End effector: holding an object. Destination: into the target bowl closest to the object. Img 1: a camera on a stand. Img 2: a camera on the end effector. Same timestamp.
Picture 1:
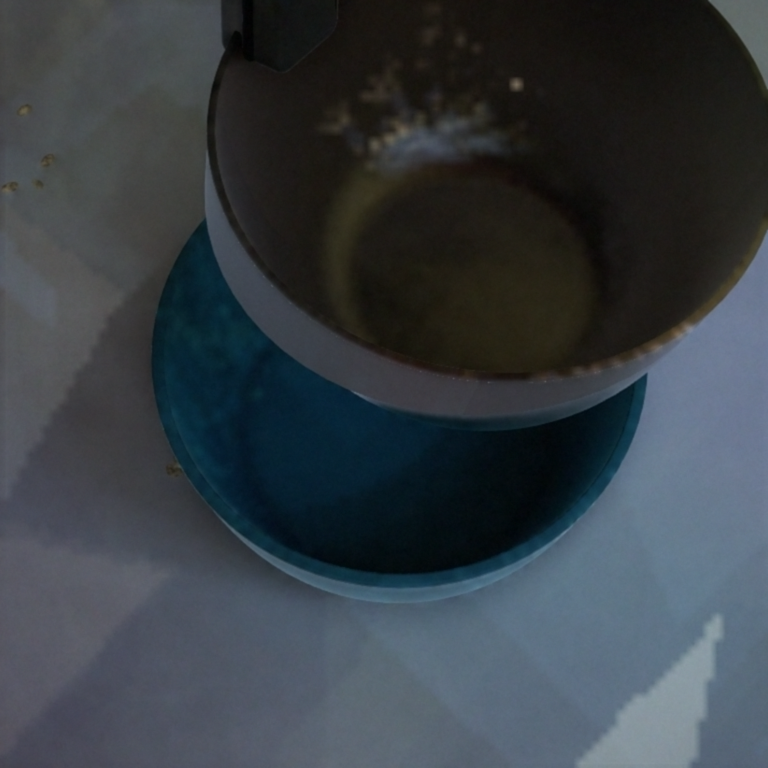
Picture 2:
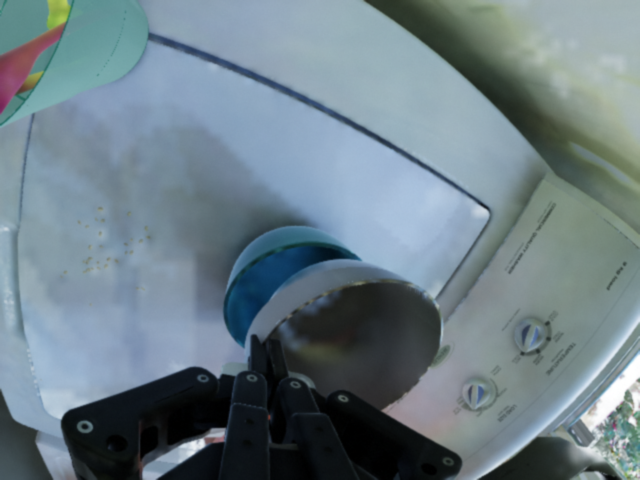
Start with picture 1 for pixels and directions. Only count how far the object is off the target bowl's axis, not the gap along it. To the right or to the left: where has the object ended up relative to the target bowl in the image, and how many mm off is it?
To the right, 15.2 mm

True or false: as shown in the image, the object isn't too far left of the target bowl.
True

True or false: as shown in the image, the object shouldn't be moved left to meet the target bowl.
False

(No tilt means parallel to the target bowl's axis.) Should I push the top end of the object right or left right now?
Left

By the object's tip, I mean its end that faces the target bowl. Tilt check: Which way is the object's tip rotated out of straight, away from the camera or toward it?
The tip is rotated 5.5° toward the camera.

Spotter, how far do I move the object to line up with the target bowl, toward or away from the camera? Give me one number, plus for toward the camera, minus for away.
+10.5 mm

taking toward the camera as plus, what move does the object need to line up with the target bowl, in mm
+10.5 mm
